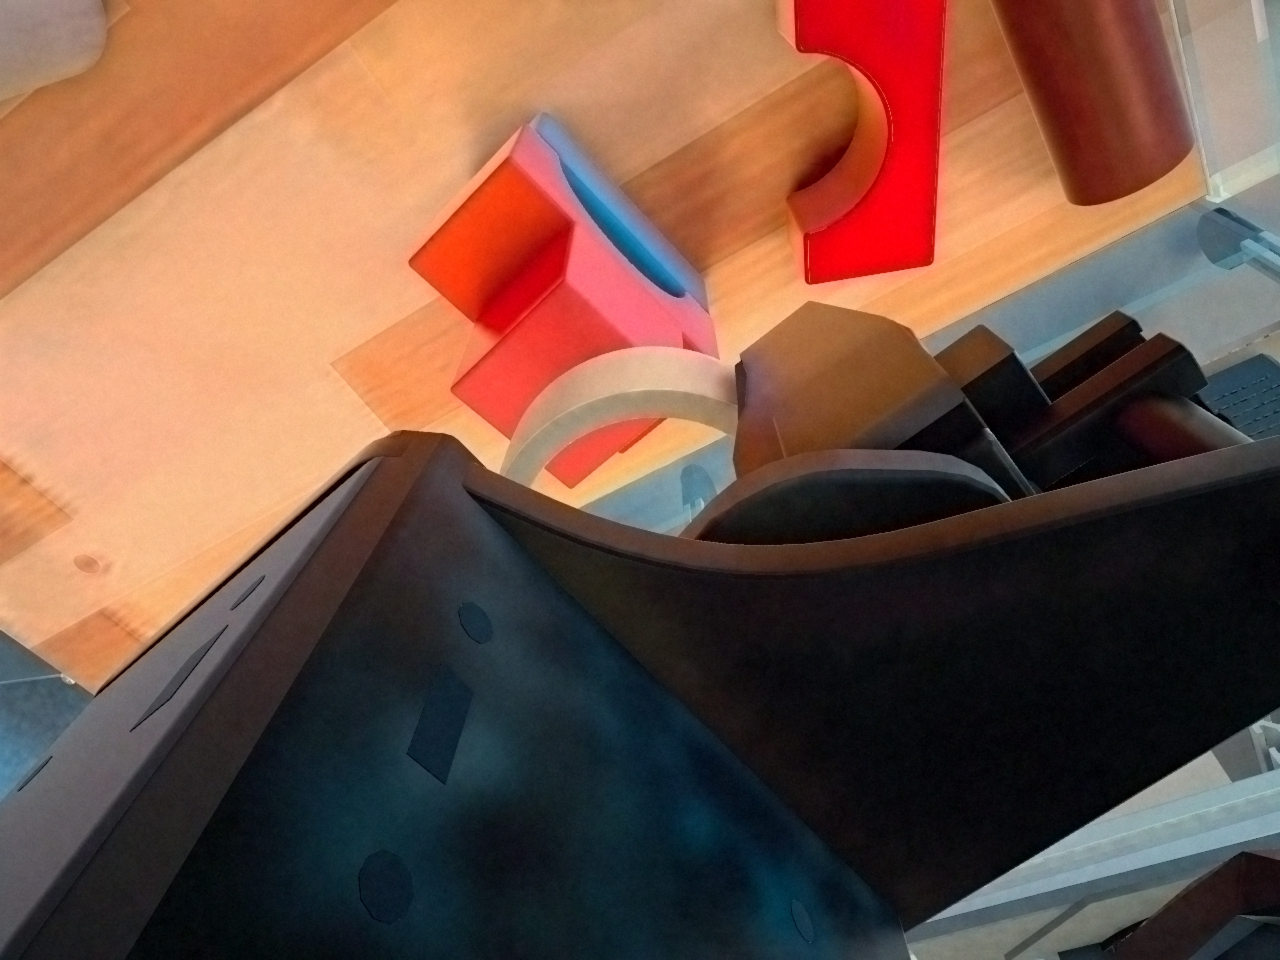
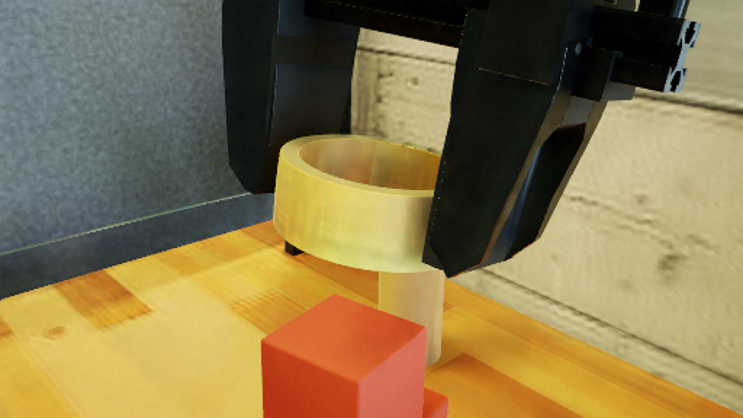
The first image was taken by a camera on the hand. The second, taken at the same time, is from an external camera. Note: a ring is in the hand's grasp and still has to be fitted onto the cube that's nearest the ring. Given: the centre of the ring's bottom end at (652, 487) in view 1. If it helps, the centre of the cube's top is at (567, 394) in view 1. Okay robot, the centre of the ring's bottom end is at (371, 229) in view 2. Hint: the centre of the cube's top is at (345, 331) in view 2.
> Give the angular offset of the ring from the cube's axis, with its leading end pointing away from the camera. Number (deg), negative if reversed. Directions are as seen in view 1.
8

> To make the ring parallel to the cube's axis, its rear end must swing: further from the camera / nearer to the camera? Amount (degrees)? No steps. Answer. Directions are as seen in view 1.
further, 8°

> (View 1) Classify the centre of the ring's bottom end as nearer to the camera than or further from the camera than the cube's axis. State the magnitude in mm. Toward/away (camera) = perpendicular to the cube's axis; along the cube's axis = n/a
nearer, 4.3 mm

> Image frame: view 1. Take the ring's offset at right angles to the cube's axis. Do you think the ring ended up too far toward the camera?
Yes
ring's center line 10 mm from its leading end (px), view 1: (654, 524)
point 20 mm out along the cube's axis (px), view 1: (559, 458)
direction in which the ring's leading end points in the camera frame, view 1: [0.00, -0.46, 0.89]
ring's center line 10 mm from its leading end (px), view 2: (378, 184)
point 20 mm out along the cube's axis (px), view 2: (345, 256)
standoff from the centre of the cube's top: 32.3 mm
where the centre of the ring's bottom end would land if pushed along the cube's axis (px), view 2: (370, 362)
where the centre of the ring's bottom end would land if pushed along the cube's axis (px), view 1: (649, 376)
